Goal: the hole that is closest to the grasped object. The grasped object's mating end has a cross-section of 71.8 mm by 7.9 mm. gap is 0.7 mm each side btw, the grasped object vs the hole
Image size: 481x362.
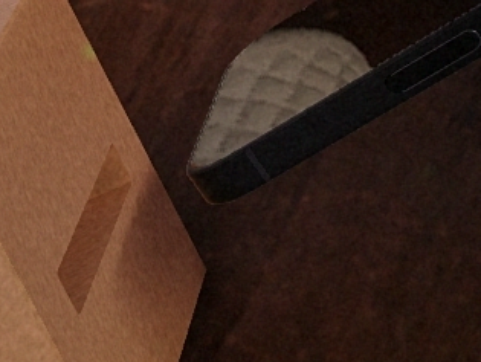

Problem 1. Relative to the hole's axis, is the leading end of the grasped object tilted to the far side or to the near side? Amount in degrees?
Far side, 6°
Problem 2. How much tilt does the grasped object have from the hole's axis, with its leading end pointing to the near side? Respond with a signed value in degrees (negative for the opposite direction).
-6
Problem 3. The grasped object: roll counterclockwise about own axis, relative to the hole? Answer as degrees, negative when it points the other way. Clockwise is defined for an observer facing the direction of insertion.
2
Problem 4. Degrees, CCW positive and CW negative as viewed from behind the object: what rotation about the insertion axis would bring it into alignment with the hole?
-2°
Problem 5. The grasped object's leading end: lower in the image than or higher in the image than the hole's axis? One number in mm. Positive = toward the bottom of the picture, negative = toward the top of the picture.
-6.9
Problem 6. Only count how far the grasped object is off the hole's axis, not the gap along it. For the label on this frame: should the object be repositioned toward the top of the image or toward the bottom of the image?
Bottom
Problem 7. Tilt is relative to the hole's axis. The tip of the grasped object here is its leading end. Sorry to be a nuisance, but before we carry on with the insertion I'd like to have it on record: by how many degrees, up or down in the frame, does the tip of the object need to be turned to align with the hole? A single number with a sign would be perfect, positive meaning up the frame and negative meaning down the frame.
+7°
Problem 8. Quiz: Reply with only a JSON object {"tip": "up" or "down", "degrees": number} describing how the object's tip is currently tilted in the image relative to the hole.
{"tip": "down", "degrees": 7}
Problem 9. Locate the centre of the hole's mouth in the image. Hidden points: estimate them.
[96, 224]
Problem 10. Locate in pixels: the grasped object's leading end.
[214, 133]
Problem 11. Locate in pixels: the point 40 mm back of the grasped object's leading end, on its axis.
[390, 28]
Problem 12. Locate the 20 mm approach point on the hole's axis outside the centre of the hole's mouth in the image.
[189, 184]
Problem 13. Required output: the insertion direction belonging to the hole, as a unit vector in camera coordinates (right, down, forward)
[-0.88, 0.37, 0.29]
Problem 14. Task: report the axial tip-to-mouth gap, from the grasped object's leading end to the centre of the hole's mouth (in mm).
28.5 mm
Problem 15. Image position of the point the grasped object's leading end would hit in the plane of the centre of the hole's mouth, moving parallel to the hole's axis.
[82, 191]
